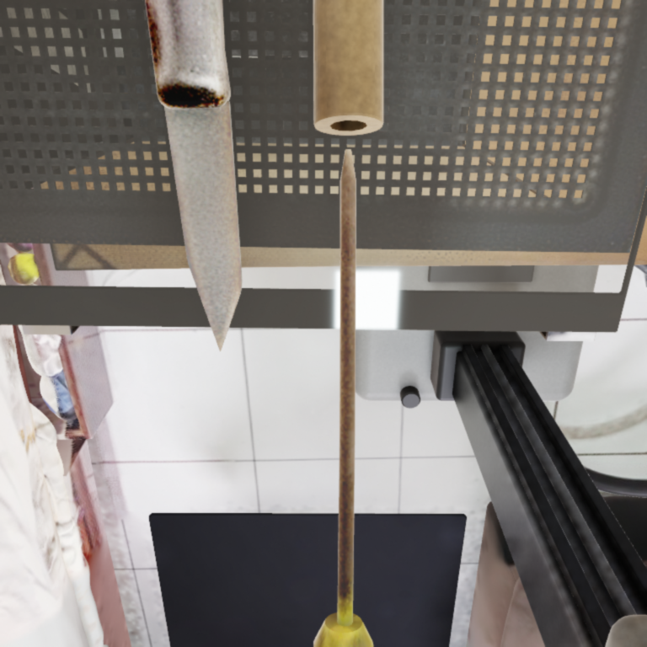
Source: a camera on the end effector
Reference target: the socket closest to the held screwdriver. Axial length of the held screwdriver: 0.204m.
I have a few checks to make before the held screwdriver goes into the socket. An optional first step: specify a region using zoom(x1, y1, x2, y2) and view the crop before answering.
zoom(260, 90, 440, 270)
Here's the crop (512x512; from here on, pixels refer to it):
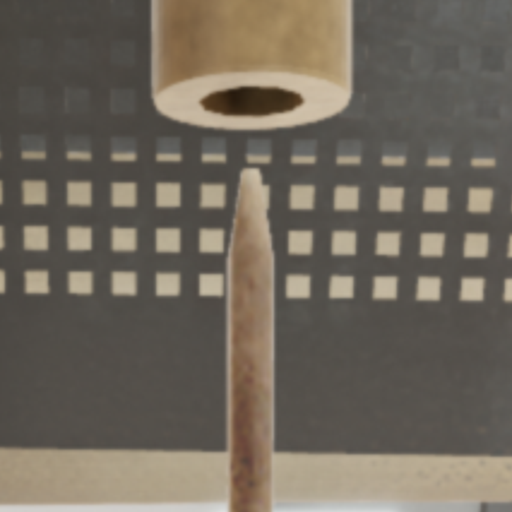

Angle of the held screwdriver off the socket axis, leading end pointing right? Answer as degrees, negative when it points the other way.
0.7

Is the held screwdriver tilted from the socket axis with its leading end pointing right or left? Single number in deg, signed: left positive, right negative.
-0.7

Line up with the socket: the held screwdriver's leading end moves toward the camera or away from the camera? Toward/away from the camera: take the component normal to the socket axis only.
Away

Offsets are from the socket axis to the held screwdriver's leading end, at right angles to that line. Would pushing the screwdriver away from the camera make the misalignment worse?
No

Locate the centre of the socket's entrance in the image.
[251, 102]

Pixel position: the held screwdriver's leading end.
[250, 170]

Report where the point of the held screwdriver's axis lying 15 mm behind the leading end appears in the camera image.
[249, 335]

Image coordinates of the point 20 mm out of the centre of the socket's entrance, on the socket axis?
[252, 311]

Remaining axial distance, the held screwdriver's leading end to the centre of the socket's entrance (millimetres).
9 mm

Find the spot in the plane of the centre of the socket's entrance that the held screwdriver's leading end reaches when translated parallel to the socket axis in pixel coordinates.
[250, 75]
